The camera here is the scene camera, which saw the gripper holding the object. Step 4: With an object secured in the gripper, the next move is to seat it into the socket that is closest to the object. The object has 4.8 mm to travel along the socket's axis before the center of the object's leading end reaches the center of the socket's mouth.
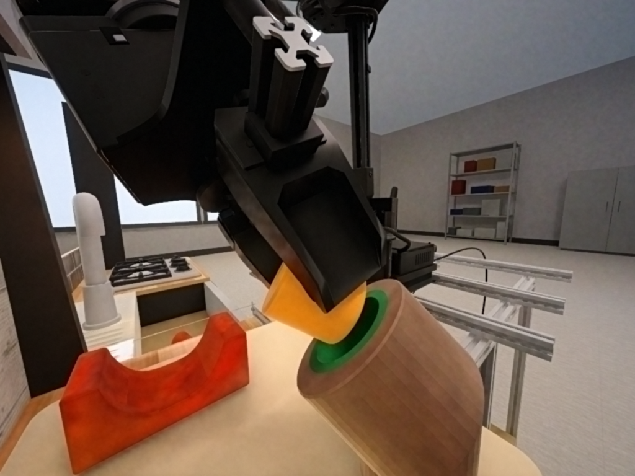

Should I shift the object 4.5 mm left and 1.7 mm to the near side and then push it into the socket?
No. Swing the object's back end 20° right and 7° to the far side, pivoting on its leading end. Then make that move, and push it straight in.
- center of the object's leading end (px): x=344, y=306
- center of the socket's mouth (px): x=346, y=327
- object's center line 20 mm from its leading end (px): x=292, y=281
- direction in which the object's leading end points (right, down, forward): [0.87, 0.46, 0.16]
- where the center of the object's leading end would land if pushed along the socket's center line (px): x=354, y=316
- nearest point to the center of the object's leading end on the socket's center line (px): x=336, y=317
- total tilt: 21°
